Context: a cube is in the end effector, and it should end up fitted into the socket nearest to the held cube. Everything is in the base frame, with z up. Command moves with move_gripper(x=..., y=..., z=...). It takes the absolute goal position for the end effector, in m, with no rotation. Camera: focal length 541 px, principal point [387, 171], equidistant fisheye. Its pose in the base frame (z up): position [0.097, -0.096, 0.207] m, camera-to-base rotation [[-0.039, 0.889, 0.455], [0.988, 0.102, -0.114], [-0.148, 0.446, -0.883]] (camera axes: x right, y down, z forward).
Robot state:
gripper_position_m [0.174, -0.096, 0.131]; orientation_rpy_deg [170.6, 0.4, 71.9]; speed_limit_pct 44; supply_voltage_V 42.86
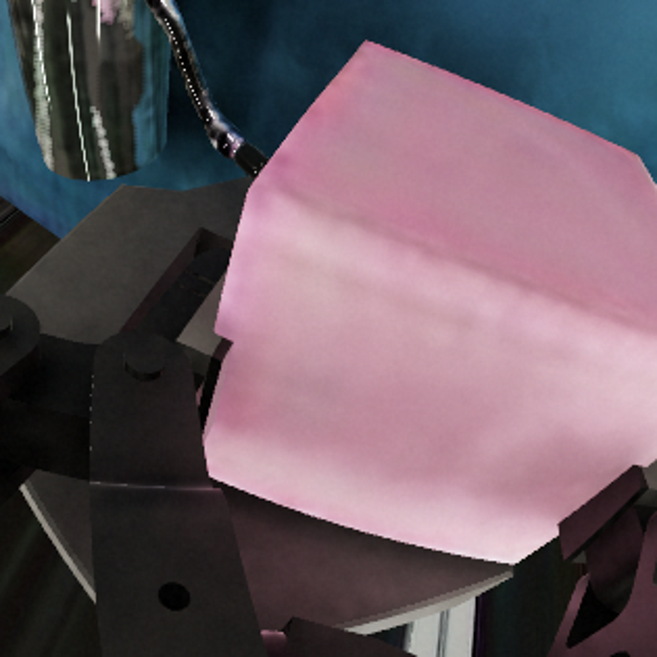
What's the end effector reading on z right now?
0.131

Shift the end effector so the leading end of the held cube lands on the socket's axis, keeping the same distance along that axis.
move_gripper(x=0.165, y=-0.123, z=0.128)
